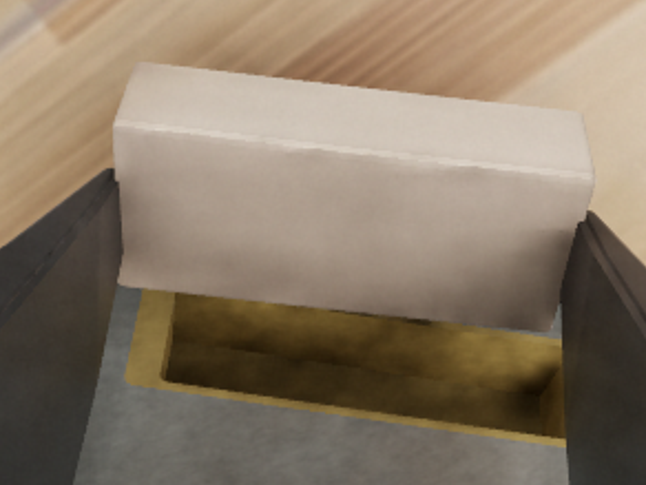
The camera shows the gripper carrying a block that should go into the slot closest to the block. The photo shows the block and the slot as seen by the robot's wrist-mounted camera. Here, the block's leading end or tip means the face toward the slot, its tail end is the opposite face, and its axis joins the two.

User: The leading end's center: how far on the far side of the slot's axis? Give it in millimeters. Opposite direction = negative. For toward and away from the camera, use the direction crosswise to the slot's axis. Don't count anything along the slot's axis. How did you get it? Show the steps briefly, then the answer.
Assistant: Leading end at (336, 276), slot at (373, 363)
Gap along the axis ≈ 11.7 mm
Pushed straight in, it lands at (324, 316)
Its miss has a component of 27.5 px away from the camera
Scale that way ≈ 6.12 px/mm
Offset = 27.5 / 6.12 = 4.5 mm
Answer: 4.5

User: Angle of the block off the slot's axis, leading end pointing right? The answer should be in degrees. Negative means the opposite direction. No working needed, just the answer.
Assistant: 7

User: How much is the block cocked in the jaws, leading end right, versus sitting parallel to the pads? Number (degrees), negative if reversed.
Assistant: -2

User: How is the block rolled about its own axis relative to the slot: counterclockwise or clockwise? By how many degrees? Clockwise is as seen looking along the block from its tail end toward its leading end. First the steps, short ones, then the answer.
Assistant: Across its leading end, its midline runs from (126, 252) to (546, 299)
Matched to the slot, that would run from (126, 253) to (546, 298)
So it's rolled about 0°
Answer: 0°

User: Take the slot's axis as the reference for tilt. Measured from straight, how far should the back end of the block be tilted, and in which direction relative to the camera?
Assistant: 13°, toward the camera

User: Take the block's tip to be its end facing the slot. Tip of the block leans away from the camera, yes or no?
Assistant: No
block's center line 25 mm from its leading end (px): (354, 136)
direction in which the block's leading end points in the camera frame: [-0.08, 0.81, 0.58]
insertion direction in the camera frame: [-0.13, 0.63, 0.76]
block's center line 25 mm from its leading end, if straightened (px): (366, 173)
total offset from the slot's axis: 10.1 mm
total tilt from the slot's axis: 15°
